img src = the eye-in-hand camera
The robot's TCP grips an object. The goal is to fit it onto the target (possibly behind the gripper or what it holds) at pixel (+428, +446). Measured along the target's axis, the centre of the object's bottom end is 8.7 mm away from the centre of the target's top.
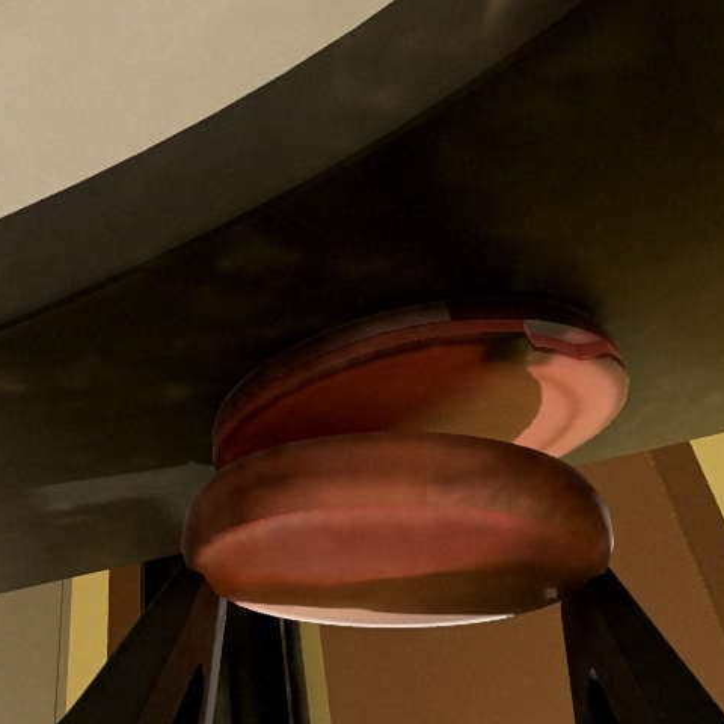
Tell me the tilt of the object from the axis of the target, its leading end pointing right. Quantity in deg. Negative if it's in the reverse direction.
11
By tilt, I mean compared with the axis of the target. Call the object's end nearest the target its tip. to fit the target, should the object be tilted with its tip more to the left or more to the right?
left
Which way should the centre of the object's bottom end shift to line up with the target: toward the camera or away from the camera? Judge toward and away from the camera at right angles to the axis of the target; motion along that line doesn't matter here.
Away
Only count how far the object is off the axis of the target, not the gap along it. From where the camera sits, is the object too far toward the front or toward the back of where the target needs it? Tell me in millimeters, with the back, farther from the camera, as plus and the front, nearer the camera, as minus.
-5.2 mm
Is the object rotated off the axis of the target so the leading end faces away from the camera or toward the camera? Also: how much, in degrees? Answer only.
Away, 4°
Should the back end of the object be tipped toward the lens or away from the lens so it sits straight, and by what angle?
Away from the lens, 4°
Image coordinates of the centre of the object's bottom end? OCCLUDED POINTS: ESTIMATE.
(394, 502)
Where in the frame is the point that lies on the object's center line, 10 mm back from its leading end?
(394, 576)
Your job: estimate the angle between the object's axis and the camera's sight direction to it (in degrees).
70°
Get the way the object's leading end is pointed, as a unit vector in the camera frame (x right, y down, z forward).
[0.01, -0.77, 0.64]
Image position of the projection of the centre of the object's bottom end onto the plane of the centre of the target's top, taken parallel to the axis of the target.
(383, 444)
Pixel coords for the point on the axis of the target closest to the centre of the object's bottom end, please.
(441, 502)
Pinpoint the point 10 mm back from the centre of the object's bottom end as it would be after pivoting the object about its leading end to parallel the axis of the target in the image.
(409, 575)
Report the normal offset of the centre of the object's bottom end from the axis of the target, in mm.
8.4 mm
